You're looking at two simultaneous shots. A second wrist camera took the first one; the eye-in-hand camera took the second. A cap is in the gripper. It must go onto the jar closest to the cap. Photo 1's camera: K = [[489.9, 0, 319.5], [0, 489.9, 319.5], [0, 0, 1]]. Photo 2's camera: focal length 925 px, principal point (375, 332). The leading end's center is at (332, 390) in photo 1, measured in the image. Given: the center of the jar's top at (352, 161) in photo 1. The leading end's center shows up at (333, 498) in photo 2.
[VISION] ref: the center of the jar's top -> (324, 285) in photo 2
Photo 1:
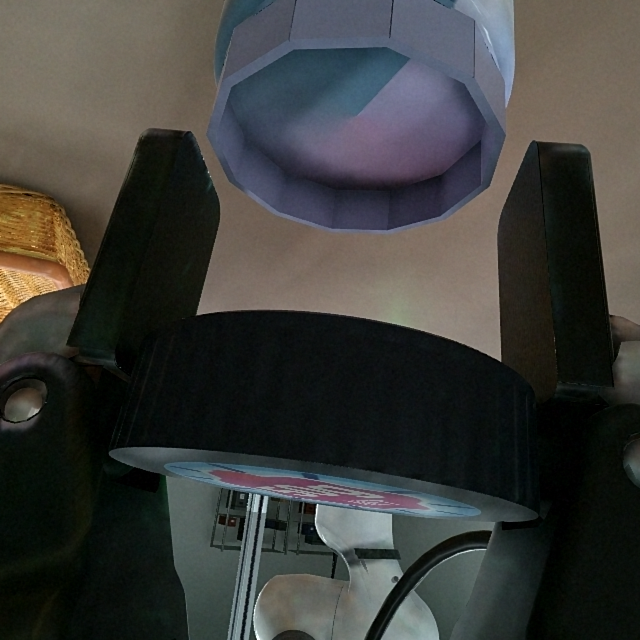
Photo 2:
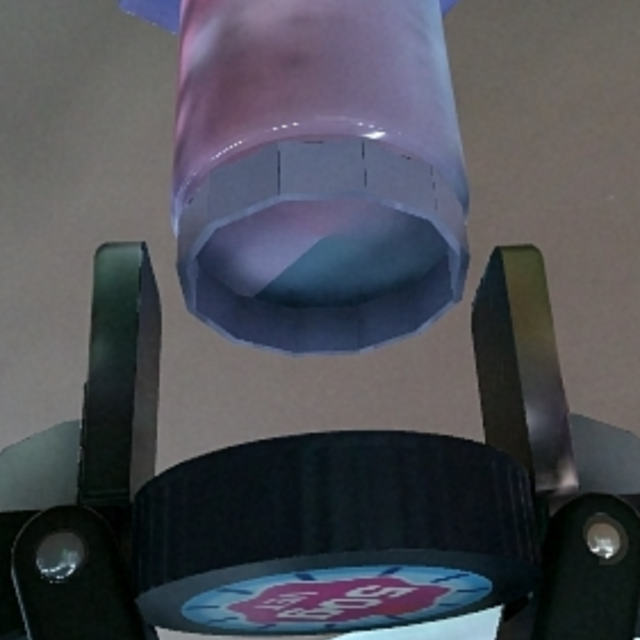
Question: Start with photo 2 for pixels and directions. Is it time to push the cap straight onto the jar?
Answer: Not yet. Tilt the cap's back end 4.5° closer to the camera, pivoting on its leading end. Move the cap 3 mm farther from the camera. Then guide it straight on.
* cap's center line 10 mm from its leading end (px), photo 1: (322, 464)
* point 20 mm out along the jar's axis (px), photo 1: (339, 275)
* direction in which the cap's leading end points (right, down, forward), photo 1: [0.14, -0.90, 0.40]
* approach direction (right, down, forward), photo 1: [0.11, -0.94, 0.34]
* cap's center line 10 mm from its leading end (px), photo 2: (338, 573)
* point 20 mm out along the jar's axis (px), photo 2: (330, 399)
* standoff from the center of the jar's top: 36 mm
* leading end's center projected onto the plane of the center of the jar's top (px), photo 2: (322, 274)
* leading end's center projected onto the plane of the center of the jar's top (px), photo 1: (355, 172)
